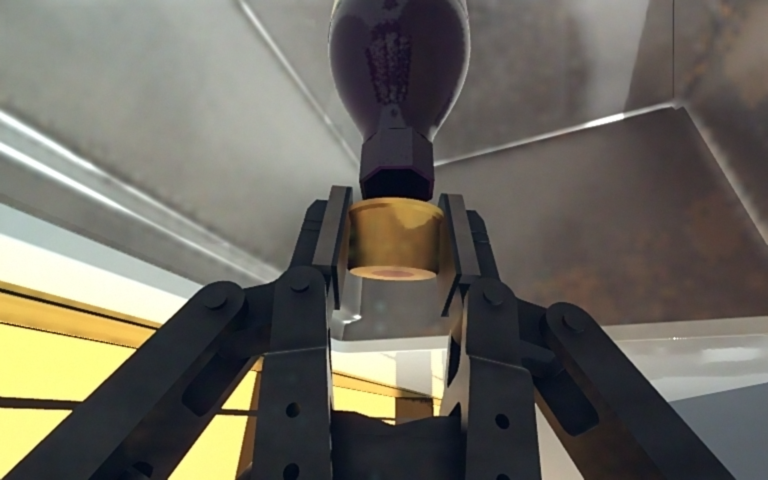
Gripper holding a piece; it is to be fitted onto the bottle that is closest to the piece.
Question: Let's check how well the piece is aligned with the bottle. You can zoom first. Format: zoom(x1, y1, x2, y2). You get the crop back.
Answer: zoom(310, 120, 460, 270)
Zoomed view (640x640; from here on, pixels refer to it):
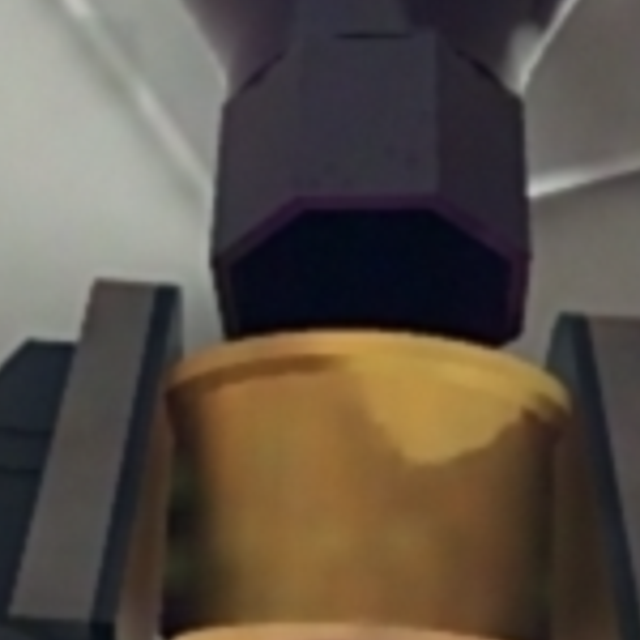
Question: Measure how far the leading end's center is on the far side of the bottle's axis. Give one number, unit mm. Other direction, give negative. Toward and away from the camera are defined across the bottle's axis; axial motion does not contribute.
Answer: 5.9
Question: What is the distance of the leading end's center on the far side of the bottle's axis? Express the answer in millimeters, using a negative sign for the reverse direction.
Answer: 5.9
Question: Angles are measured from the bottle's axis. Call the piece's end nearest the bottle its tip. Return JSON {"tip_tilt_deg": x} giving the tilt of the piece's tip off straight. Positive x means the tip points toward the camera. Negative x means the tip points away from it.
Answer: {"tip_tilt_deg": 14}
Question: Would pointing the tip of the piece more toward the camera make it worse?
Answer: Yes
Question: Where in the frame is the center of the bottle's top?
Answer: (371, 300)
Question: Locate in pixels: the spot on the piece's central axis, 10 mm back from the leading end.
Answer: (358, 531)
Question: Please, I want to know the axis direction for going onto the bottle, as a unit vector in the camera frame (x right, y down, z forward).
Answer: [0.03, -0.88, 0.48]
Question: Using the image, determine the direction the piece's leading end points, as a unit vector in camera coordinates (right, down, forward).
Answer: [0.05, -0.97, 0.25]
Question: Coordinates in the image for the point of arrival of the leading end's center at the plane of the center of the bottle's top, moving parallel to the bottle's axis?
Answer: (365, 344)
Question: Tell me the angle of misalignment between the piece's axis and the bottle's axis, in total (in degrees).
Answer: 14
